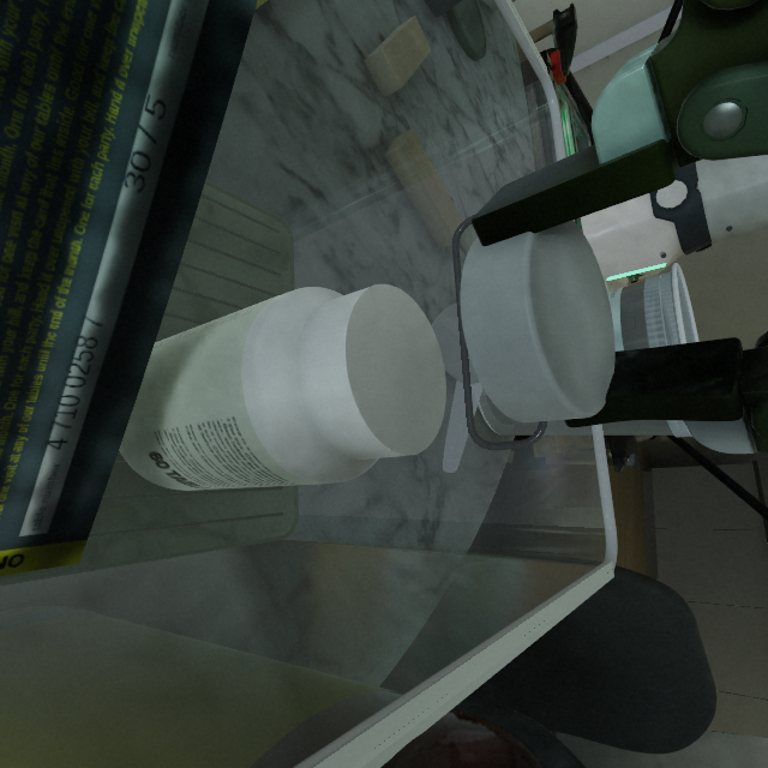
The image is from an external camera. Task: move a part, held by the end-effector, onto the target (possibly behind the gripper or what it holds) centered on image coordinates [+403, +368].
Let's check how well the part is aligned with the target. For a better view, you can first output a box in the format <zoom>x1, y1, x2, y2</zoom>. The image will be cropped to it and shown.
<zoom>250, 130, 690, 570</zoom>
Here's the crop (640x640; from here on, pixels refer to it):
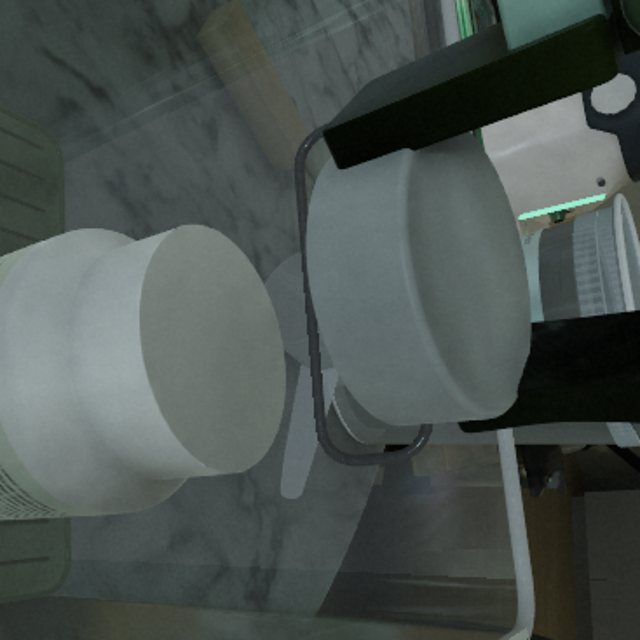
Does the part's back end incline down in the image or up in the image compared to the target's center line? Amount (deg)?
0°
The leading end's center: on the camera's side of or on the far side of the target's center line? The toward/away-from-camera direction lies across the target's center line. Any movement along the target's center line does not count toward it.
Far side
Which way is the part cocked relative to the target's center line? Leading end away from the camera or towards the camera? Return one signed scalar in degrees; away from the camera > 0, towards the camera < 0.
7
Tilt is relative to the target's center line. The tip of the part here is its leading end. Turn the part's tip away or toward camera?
toward
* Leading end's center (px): (385, 285)
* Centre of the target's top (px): (223, 347)
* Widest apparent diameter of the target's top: 255 px
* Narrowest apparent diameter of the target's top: 140 px
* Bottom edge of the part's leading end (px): (413, 423)
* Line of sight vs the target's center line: 57°
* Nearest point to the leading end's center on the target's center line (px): (344, 321)
